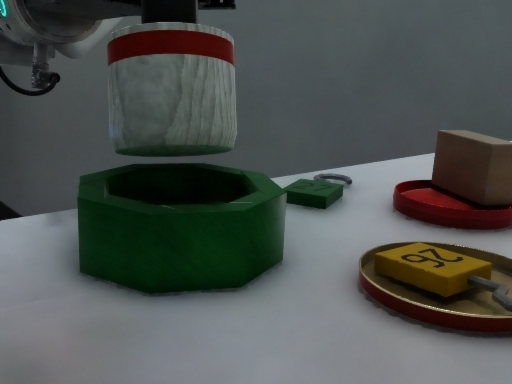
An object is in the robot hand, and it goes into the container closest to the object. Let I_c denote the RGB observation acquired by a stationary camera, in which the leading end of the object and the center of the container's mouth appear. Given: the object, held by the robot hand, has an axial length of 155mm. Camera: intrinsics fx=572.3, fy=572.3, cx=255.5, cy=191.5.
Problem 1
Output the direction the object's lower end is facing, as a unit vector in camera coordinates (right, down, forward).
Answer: [0.04, 1.00, -0.02]
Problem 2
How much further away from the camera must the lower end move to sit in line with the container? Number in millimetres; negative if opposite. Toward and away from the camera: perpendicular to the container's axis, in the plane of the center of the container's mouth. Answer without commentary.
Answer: -20.8
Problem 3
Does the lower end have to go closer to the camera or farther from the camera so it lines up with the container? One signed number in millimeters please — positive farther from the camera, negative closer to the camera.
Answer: -20.8
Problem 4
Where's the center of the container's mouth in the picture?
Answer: (181, 183)
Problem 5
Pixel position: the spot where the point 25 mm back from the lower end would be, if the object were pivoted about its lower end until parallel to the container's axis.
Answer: (175, 90)
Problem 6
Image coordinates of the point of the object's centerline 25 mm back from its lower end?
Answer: (172, 91)
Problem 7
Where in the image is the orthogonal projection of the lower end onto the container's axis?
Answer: (181, 161)
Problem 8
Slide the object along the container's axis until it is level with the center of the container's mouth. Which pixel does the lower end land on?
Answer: (174, 171)
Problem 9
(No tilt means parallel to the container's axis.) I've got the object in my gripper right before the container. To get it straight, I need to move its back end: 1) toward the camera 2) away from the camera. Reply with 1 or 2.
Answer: 1
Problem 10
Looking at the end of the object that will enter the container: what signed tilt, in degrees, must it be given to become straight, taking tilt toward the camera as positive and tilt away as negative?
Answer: -16°
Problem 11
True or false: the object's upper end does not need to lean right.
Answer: false
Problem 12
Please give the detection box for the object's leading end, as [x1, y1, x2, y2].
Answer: [114, 144, 233, 156]
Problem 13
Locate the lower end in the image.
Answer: (174, 151)
